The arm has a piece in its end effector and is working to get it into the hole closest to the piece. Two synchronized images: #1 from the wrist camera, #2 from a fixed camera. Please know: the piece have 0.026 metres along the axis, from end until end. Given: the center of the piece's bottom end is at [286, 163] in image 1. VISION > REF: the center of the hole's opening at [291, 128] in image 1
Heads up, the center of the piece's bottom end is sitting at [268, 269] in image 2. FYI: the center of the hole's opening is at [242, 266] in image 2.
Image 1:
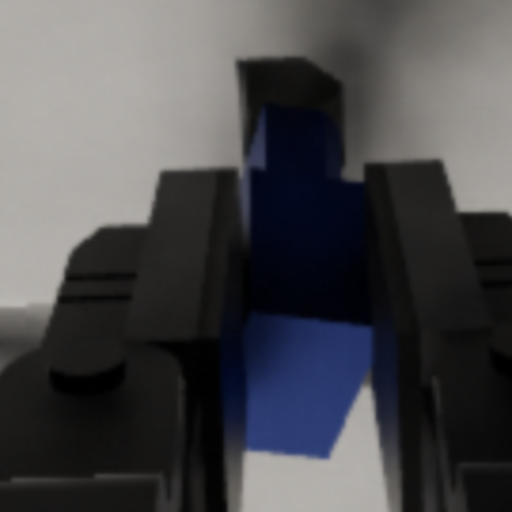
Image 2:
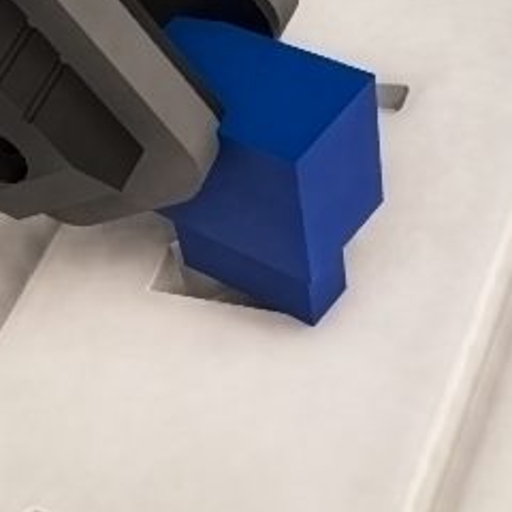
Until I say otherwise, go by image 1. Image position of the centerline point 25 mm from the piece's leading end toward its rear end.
[291, 378]
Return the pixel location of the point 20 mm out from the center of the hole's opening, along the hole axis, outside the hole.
[294, 283]
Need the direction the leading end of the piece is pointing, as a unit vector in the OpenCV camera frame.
[-0.02, -0.67, 0.74]
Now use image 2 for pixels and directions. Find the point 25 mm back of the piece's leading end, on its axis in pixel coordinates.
[237, 90]
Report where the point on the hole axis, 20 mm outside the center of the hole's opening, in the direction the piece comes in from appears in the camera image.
[199, 130]
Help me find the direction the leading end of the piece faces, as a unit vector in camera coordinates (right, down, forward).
[0.24, 0.60, 0.76]
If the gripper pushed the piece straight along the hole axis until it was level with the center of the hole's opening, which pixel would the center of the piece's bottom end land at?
[271, 276]
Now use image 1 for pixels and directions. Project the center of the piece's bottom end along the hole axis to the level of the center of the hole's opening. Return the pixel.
[285, 154]
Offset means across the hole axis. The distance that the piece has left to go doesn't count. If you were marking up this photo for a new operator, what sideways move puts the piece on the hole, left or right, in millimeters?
Right, 0.6 mm
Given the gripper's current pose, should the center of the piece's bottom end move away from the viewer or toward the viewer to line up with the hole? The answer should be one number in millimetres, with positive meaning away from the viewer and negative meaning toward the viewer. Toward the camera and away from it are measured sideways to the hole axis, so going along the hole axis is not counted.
-3.6
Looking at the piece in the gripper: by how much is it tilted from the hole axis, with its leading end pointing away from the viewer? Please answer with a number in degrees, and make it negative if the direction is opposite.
-4
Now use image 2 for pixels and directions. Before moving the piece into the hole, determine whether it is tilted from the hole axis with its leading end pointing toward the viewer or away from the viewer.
away
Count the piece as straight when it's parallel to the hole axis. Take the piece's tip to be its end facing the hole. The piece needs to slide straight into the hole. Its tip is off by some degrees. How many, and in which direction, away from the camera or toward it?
2 degrees, away from the camera.
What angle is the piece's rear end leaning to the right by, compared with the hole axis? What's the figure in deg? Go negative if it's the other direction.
4
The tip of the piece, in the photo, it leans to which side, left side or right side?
left
